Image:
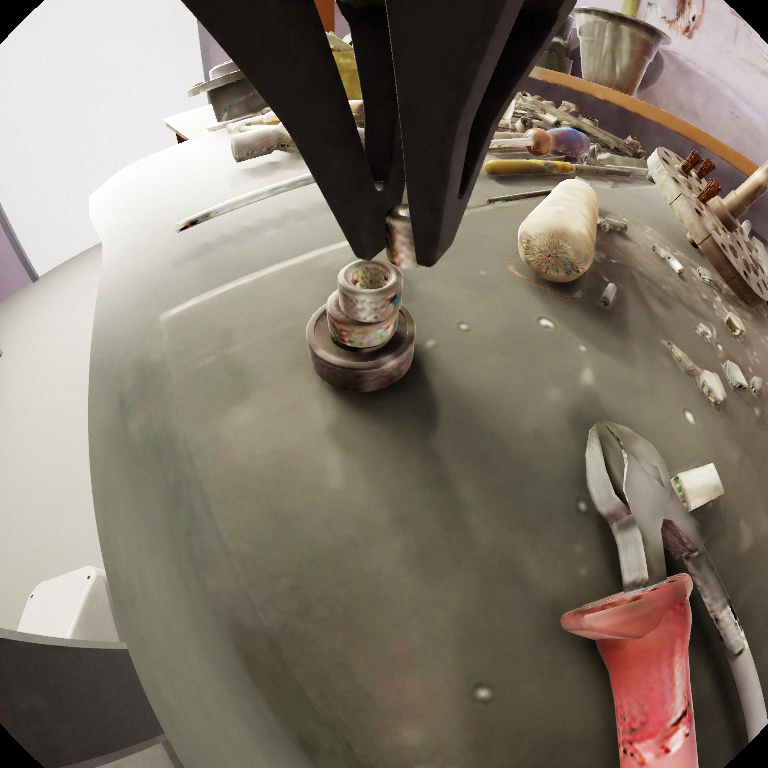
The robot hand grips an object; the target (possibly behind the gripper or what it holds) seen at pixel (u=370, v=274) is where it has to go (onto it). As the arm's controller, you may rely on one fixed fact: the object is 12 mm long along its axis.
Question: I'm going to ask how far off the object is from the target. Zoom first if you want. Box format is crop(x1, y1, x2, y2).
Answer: crop(310, 140, 560, 390)
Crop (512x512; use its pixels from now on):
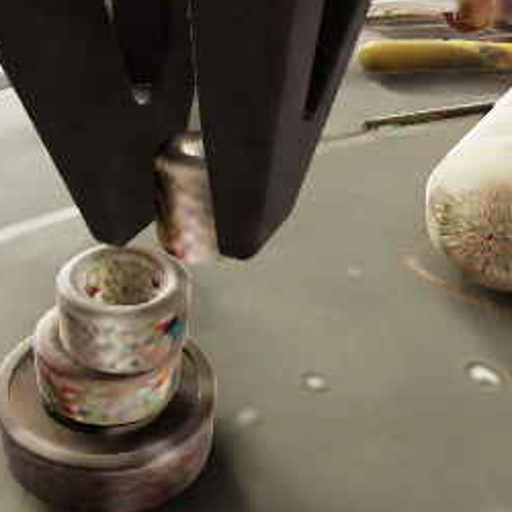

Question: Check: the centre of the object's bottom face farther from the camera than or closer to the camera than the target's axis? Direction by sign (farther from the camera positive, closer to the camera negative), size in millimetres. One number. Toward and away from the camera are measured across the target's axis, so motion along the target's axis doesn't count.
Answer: 2.5

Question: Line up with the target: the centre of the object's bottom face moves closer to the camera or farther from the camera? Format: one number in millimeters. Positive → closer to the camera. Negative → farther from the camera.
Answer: 2.5

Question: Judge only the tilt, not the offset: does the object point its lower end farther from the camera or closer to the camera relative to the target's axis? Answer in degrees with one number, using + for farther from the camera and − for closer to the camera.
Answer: -2

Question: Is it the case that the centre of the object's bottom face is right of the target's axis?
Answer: yes

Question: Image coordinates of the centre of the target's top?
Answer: (123, 276)

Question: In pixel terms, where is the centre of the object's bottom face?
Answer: (203, 241)

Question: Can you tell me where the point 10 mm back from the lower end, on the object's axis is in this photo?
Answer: (204, 164)

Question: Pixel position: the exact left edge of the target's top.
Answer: (54, 275)

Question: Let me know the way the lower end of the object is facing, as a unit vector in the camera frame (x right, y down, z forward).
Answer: [0.04, 0.63, 0.78]

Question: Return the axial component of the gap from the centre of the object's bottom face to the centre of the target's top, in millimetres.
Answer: 3.7 mm

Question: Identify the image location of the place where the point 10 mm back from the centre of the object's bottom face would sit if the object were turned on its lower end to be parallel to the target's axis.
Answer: (209, 165)

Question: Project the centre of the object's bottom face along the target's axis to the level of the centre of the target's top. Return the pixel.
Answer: (201, 266)

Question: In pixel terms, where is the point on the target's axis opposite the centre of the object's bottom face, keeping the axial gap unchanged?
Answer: (122, 250)
